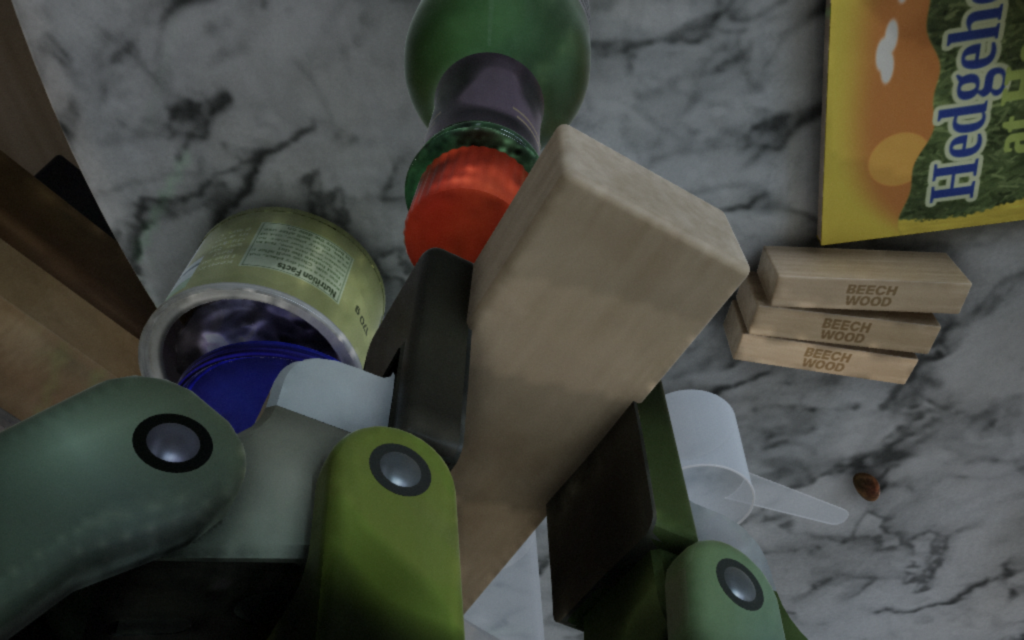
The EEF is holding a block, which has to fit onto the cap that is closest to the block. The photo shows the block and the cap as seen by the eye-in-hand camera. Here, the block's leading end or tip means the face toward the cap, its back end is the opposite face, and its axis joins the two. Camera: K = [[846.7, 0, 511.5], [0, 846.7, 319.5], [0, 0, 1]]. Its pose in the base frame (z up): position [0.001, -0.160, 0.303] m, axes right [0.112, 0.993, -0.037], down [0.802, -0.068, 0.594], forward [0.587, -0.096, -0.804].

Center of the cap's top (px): (468, 245)
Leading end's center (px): (502, 373)
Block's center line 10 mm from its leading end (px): (501, 418)
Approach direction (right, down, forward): [0.04, -0.59, 0.80]
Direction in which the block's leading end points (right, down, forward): [0.00, -0.57, 0.82]
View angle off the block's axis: 38 degrees
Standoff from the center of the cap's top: 31 mm
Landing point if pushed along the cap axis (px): (510, 260)
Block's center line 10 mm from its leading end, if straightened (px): (498, 420)
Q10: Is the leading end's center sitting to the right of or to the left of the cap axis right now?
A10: Right
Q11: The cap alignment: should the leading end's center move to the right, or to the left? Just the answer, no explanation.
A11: Left
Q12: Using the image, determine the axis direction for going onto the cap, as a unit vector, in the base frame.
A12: [0.00, 0.00, -1.00]
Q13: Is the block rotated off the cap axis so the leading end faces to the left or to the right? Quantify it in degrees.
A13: 2 degrees left
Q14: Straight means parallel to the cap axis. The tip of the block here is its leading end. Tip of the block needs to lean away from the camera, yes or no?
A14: No
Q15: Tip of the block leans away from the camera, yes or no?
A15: Yes
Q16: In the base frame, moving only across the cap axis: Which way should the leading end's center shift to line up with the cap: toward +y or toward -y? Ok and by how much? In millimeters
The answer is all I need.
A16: 7 mm -y
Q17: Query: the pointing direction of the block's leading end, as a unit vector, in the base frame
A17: [0.03, -0.04, -1.00]
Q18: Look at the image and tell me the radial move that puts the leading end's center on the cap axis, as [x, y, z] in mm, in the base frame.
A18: [-3.7, -6.8, 0.0]
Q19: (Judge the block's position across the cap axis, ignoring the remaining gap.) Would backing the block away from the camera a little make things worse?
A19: Yes
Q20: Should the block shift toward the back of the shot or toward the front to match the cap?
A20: Toward the front
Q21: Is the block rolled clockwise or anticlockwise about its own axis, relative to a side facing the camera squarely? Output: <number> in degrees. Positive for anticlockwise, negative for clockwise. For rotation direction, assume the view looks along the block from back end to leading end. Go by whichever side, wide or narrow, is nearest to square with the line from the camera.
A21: -28
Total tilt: 3 degrees
